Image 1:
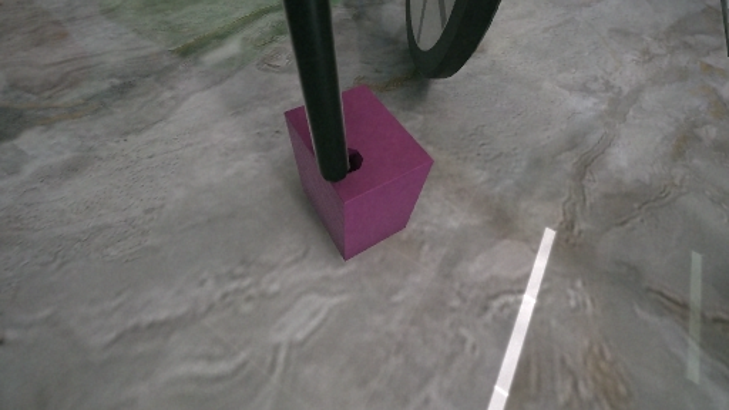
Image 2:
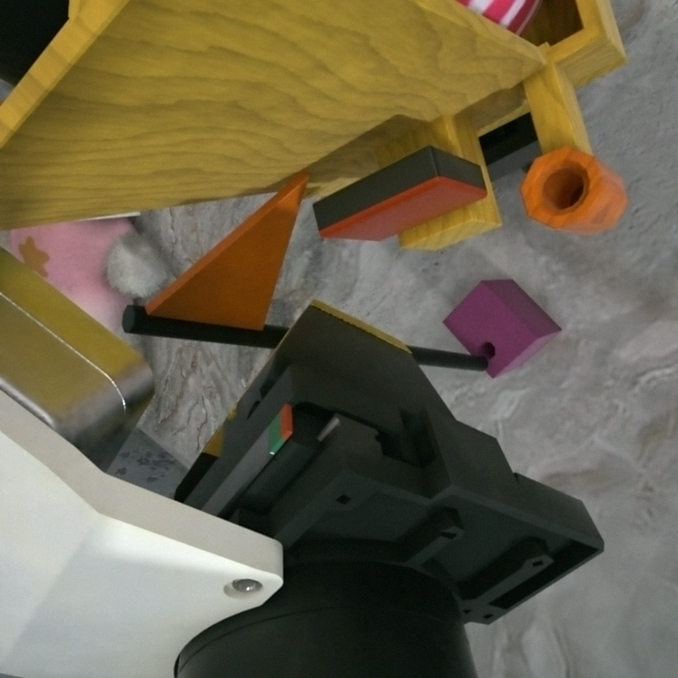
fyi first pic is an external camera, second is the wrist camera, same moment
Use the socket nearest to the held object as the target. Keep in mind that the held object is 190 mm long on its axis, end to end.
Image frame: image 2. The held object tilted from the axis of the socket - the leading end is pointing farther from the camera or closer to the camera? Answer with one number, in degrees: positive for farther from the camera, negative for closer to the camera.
-4
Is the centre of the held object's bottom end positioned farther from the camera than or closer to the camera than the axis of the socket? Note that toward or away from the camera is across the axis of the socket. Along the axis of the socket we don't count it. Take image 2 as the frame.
Farther
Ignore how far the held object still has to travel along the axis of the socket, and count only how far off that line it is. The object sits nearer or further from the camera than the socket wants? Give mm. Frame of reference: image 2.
Further, 4.2 mm.
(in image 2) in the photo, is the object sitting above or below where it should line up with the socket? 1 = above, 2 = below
2
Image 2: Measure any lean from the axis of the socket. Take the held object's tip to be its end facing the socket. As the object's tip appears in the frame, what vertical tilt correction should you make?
Tip tilted up
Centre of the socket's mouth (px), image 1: (346, 159)
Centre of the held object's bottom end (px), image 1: (335, 175)
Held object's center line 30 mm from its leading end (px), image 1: (316, 63)
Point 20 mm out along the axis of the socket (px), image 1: (347, 105)
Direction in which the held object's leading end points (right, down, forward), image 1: [0.05, 0.68, 0.73]
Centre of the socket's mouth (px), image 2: (486, 350)
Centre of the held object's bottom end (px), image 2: (482, 364)
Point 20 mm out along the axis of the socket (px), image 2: (471, 355)
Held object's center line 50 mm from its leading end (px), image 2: (427, 357)
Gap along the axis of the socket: 1.0 mm
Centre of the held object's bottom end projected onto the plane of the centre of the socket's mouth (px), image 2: (483, 363)
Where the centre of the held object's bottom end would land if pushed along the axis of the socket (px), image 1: (335, 177)
